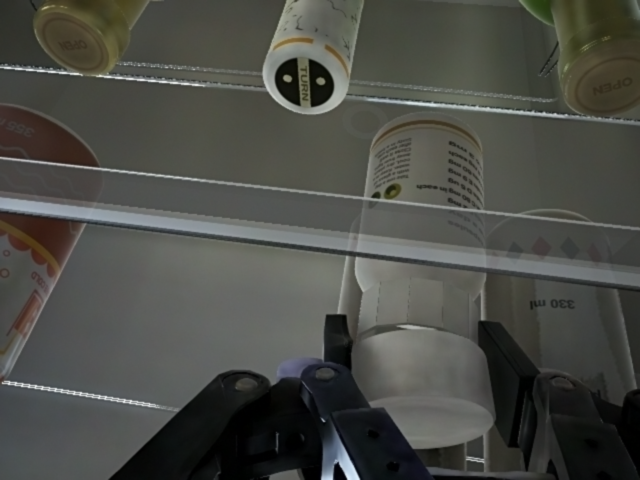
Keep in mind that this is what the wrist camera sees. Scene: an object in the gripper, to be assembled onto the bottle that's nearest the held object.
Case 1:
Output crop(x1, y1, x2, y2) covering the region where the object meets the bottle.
crop(300, 230, 550, 480)
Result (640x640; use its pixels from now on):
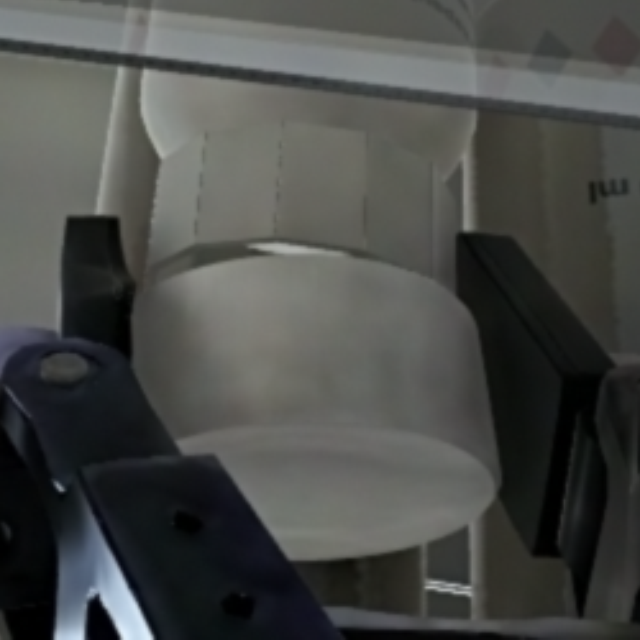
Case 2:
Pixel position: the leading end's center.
(287, 345)
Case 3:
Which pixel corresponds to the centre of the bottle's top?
(293, 307)
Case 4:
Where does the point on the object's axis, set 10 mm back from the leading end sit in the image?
(294, 424)
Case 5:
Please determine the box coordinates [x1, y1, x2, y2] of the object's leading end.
[106, 252, 477, 420]
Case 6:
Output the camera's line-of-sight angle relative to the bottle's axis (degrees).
68
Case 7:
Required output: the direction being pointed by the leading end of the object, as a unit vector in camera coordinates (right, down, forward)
[0.04, -0.76, 0.65]
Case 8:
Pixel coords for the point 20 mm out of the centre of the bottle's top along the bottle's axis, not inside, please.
(283, 471)
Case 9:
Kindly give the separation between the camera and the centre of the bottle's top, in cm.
16.7 cm
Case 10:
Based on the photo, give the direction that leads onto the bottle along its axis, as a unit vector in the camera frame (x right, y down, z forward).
[0.16, -0.83, 0.54]
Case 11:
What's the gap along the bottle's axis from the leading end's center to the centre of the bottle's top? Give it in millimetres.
5.0 mm
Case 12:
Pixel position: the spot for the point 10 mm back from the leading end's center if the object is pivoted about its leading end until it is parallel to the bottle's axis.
(282, 427)
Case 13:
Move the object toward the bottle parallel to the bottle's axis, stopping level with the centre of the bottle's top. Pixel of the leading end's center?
(290, 306)
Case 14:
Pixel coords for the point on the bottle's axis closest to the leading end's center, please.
(291, 346)
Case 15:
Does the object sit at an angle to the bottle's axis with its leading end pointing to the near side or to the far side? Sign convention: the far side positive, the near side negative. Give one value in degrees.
6
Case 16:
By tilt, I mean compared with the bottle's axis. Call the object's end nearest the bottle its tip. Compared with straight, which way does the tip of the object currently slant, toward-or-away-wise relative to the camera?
Away from the camera
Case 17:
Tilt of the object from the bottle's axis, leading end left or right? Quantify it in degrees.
8° left
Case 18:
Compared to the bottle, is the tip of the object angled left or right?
Left.
